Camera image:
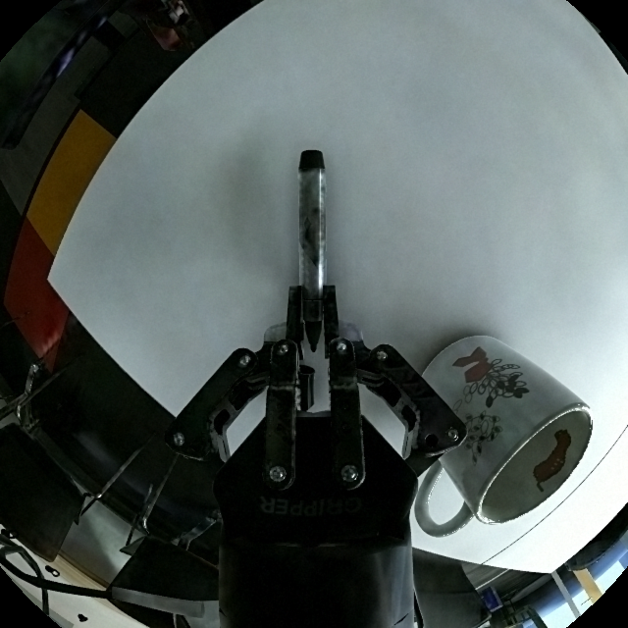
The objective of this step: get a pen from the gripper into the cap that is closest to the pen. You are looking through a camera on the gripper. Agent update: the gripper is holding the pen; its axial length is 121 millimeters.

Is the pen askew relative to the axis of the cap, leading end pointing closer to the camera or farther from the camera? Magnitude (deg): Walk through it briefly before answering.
If it were straight, the pen would be seen about 70° from end-on
It's seen about 63° from end-on
Its rear end leans 70 - 63 = 7° closer to the camera, so its leading end points farther from the camera
=> Farther, 7°
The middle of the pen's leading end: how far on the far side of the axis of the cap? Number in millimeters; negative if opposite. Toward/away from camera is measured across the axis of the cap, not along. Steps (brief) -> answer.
Leading end at (313, 352), cap at (303, 369)
Gap along the axis ≈ 14.8 mm
Pushed straight in, it lands at (309, 373)
Its miss has a component of 2.6 px closer to the camera
Scale that way ≈ 0.62 px/mm
Offset = 2.6 / 0.62 = 4.2 mm
=> -4.2
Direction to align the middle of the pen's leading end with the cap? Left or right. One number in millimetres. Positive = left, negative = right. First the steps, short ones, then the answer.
Leading end at (313, 352), cap at (303, 369)
Gap along the axis ≈ 14.8 mm
Pushed straight in, it lands at (309, 373)
Its miss has a component of 6.3 px right
Scale that way ≈ 1.52 px/mm
Offset = 6.3 / 1.52 = 4.1 mm
=> 4.1
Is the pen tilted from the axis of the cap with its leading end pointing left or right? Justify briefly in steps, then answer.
Leading end at (313, 352)
50 mm back along its center line: (312, 274)
If it were straight, that would be at (329, 274)
The difference has a component of 15.9 px left
At about 1.7 px/mm, that's 15.9 / 1.7 = 9.4 mm
Its rear end leans asin(9.4 / 50) = 11° that way, so its leading end points right
=> Right
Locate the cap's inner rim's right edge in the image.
(313, 371)
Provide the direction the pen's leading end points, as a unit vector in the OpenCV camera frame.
[0.01, 0.95, 0.32]
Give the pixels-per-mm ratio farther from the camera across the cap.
0.6
